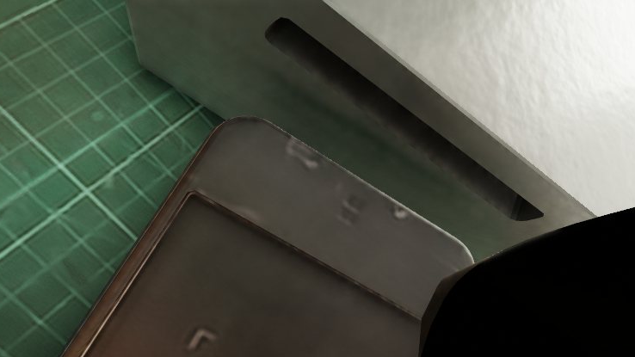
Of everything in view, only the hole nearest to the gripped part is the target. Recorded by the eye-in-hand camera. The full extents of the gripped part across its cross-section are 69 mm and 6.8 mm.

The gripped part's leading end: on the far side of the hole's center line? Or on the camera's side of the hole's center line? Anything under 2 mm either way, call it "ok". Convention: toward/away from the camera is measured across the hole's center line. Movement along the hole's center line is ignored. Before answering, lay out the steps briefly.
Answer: Leading end at [366, 181], hole at [416, 134]
Gap along the axis ≈ 9.9 mm
Pushed straight in, it lands at [383, 146]
Its miss has a component of 23.8 px away from the camera
Scale that way ≈ 2.27 px/mm
Offset = 23.8 / 2.27 = 10.5 mm
Final answer: far side
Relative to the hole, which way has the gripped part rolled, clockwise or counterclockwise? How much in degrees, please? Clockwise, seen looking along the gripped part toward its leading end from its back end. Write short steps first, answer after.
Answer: Across its leading end, its midline runs from [253, 110] to [466, 243]
Matched to the hole, that would run from [255, 106] to [458, 243]
So it's rolled about 5° counterclockwise
Final answer: counterclockwise, 5°
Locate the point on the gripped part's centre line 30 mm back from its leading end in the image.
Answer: [305, 305]
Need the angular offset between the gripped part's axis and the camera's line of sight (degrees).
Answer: 69°
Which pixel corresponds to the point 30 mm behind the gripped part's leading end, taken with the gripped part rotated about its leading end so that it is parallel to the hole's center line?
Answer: [306, 305]
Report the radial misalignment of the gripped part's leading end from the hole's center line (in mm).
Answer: 11.8 mm
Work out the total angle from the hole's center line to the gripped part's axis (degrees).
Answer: 0°
